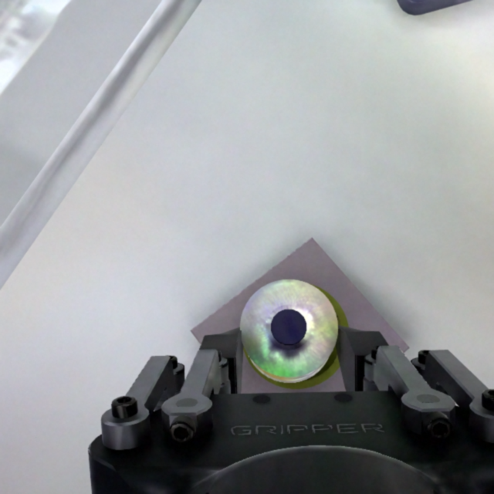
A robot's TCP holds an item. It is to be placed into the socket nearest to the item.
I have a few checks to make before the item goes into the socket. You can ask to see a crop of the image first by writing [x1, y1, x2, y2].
[210, 260, 410, 460]
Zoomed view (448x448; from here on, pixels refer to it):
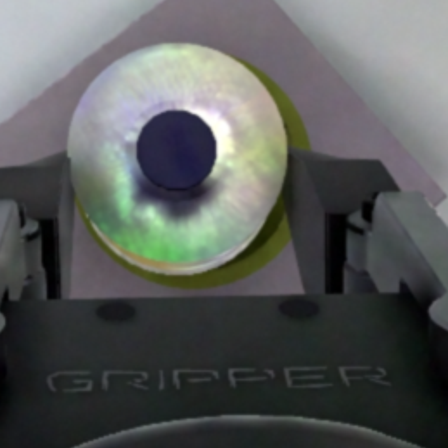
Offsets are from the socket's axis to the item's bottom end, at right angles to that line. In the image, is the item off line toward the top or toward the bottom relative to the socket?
Toward the bottom
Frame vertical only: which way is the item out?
Toward the bottom
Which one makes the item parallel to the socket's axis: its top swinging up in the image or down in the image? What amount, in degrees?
up, 1.3°
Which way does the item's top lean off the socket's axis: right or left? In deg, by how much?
left, 0.5°
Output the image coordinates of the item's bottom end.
(176, 175)
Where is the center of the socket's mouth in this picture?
(190, 164)
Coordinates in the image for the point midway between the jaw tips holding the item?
(175, 156)
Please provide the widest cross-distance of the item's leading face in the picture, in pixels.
197 px
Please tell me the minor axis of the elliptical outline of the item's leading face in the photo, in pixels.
193 px
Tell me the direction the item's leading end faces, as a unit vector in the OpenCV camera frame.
[0.07, 0.31, 0.95]
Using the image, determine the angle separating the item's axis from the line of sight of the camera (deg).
8.7°
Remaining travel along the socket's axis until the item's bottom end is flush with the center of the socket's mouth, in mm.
Can't tell exactly from nearly end-on: probably 0 to 12 mm. A side view would help.
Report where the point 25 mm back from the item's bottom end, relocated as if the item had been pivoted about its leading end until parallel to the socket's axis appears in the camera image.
(177, 149)
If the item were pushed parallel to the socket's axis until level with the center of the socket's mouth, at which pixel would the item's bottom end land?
(175, 182)
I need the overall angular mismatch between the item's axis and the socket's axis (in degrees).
1.4°
